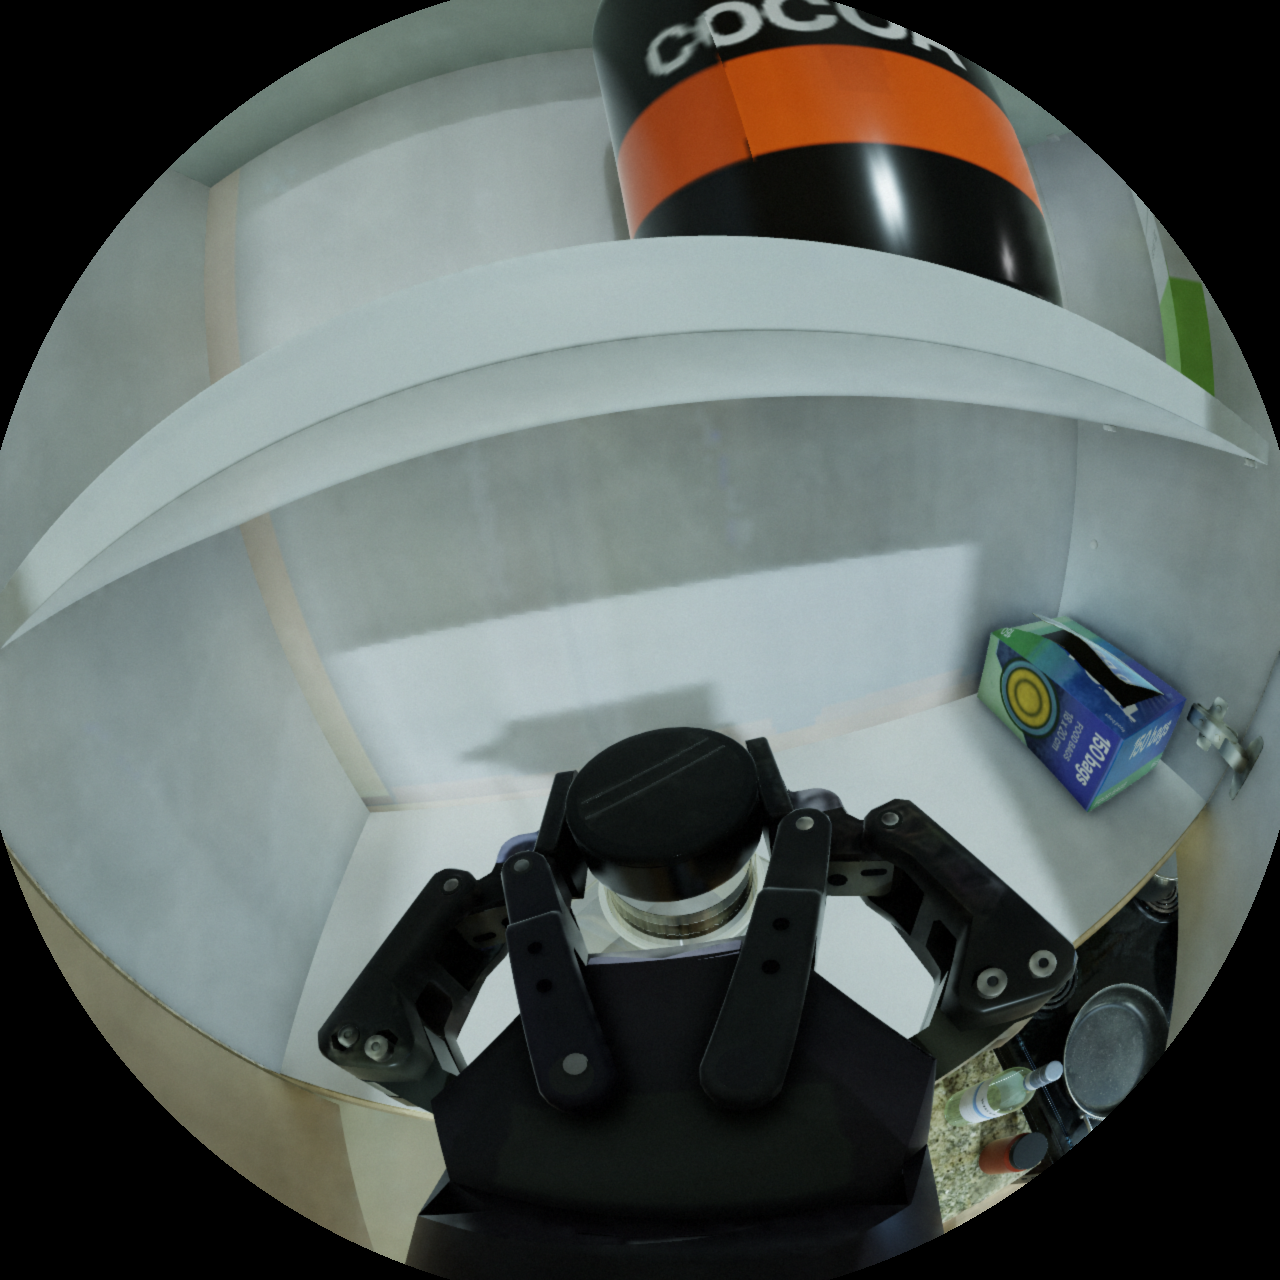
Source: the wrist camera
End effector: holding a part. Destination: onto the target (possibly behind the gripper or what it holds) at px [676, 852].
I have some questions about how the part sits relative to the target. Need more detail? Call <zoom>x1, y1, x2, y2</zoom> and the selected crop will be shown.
<zoom>520, 630, 850, 960</zoom>
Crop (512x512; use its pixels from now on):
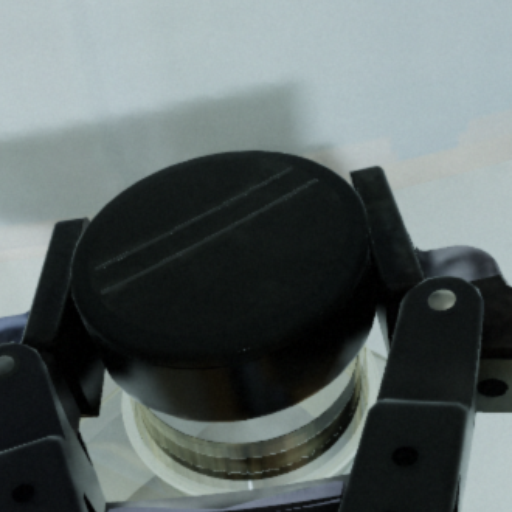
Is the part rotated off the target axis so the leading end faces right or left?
Right
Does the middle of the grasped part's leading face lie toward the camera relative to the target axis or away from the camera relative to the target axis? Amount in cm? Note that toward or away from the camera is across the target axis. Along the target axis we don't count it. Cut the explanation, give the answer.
0.2 cm away
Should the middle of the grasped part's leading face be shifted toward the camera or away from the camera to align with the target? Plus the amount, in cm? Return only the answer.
0.2 cm toward
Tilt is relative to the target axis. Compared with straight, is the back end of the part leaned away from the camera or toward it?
Away from the camera
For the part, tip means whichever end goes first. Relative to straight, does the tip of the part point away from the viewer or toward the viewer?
toward
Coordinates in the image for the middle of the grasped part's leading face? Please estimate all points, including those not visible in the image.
(234, 308)
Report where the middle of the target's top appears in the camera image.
(242, 345)
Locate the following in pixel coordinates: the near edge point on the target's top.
(259, 448)
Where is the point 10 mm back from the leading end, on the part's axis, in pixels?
(225, 273)
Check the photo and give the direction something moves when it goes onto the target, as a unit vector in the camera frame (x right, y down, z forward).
[0.15, 0.89, 0.43]
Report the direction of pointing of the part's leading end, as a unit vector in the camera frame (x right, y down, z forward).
[0.22, 0.90, 0.38]
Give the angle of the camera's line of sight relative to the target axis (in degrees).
37.3
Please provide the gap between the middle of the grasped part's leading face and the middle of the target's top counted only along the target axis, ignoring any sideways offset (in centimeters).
0.9
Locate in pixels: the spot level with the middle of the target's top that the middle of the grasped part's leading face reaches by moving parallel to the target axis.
(239, 336)
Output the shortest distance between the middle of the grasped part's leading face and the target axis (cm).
0.3
